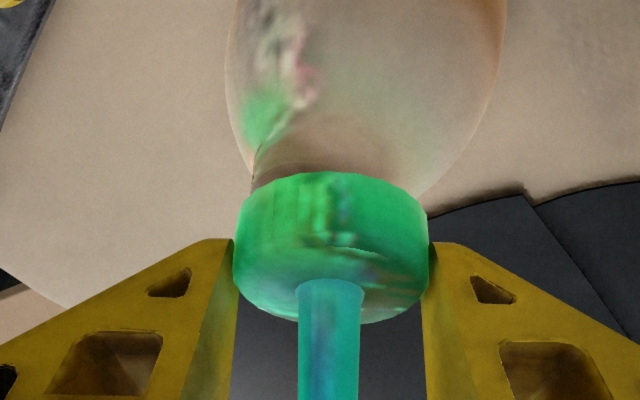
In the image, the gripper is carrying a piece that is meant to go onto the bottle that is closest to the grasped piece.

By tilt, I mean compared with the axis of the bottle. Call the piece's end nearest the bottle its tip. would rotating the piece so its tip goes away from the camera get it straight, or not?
yes

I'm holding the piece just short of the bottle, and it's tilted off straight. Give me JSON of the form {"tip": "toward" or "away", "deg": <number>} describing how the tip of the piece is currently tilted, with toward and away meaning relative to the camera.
{"tip": "toward", "deg": 10.2}

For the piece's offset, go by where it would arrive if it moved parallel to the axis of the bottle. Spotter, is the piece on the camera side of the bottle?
Yes

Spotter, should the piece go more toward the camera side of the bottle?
No

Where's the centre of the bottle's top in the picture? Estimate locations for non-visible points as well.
[313, 214]

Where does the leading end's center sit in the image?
[332, 224]

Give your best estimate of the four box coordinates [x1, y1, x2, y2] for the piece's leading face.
[238, 167, 427, 268]

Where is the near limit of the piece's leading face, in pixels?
[353, 169]

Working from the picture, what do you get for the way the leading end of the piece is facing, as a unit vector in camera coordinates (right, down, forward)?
[0.04, -0.83, 0.56]

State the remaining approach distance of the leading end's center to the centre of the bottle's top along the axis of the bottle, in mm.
5.2 mm

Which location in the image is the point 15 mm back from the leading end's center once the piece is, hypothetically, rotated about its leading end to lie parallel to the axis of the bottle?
[313, 293]

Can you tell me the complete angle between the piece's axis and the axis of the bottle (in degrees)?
15.1
